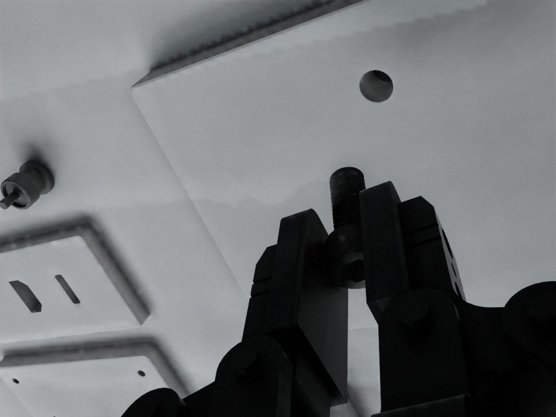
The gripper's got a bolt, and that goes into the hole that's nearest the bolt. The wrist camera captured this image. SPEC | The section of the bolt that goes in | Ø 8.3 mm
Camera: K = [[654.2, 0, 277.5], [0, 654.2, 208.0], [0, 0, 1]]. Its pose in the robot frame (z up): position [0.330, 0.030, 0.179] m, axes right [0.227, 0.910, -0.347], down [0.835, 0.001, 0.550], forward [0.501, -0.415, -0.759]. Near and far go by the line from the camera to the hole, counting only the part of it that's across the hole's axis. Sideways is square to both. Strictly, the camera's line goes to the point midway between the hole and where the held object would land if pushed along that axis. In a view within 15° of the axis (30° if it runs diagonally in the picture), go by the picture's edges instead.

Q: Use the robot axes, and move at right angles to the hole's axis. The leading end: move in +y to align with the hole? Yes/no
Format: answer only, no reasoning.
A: Yes
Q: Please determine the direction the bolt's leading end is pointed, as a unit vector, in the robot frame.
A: [-0.26, -0.30, -0.92]
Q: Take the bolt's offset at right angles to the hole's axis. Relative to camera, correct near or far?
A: Near
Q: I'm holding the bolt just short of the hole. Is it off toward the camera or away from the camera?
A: It's off away from the camera.
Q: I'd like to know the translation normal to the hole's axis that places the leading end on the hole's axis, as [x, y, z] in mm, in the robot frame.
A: [-10.0, 1.5, 0.0]
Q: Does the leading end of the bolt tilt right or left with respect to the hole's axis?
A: Left
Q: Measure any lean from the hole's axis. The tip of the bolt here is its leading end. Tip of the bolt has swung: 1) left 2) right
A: 1
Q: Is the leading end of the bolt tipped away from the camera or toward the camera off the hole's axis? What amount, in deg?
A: Toward, 2 deg
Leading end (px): [346, 178]
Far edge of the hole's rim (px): [368, 100]
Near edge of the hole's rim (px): [383, 72]
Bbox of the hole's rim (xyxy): [359, 70, 392, 102]
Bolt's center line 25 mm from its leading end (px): [356, 259]
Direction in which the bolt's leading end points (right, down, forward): [-0.01, -0.72, 0.69]
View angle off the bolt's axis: 44 deg
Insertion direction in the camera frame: [0.35, -0.55, 0.76]
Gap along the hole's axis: 30.8 mm
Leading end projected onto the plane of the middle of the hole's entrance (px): [376, 120]
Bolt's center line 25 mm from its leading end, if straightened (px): [314, 239]
